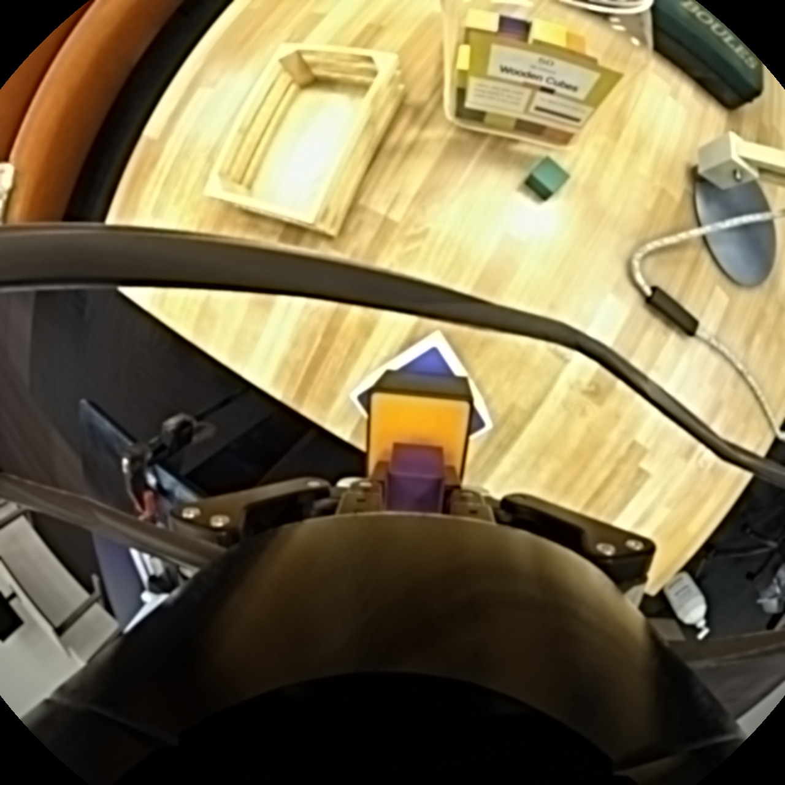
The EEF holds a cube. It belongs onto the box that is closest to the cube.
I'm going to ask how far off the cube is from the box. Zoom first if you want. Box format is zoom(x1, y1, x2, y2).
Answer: zoom(280, 330, 540, 590)
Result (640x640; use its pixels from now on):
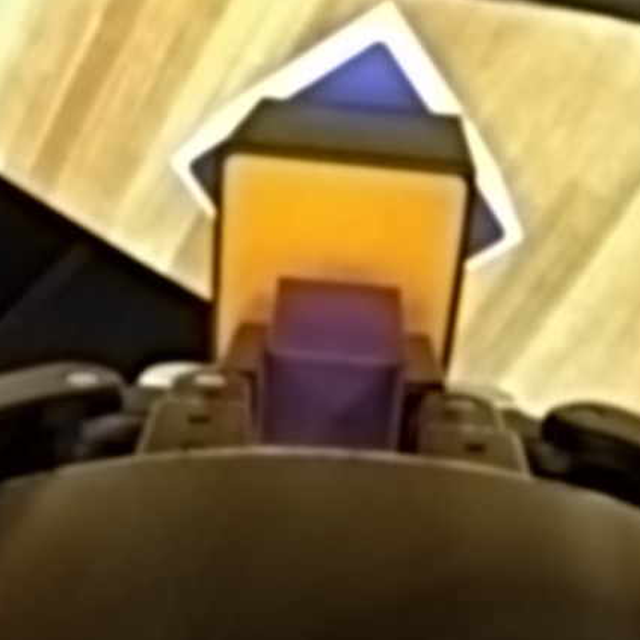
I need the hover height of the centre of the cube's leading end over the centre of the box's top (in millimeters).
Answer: 6
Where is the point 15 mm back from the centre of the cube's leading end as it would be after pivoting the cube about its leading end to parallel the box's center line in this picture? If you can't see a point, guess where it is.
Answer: (326,363)
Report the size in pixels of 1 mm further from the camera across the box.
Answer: 4.4
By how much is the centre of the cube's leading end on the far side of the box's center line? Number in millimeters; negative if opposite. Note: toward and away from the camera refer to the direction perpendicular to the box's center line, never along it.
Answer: 9
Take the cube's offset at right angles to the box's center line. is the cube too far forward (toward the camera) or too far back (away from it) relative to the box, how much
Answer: too far back, 9 mm
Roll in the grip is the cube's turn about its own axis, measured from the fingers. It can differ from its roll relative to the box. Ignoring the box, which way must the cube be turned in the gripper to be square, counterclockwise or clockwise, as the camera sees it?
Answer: It must be turned counterclockwise in the gripper.
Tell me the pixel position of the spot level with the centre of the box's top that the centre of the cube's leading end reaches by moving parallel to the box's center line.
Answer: (335,316)
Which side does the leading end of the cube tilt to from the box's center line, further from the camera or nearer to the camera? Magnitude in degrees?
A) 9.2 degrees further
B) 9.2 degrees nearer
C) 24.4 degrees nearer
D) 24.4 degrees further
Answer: B
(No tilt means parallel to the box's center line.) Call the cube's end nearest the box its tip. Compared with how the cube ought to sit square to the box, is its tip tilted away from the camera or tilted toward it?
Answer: Toward it
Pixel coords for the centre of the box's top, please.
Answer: (335,278)
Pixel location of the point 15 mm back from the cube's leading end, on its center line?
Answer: (331,375)
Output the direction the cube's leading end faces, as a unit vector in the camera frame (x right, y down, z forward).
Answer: [0.08, -0.42, 0.91]
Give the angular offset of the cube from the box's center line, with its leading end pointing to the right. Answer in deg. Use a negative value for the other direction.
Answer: -5.3
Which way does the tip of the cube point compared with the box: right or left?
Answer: Left
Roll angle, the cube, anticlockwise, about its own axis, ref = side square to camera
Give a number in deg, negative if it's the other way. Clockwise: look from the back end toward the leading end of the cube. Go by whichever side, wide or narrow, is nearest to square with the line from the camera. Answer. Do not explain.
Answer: -4.3
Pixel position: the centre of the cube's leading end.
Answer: (333,329)
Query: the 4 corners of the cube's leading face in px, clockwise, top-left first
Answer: (277,272), (402,284), (385,380), (269,369)
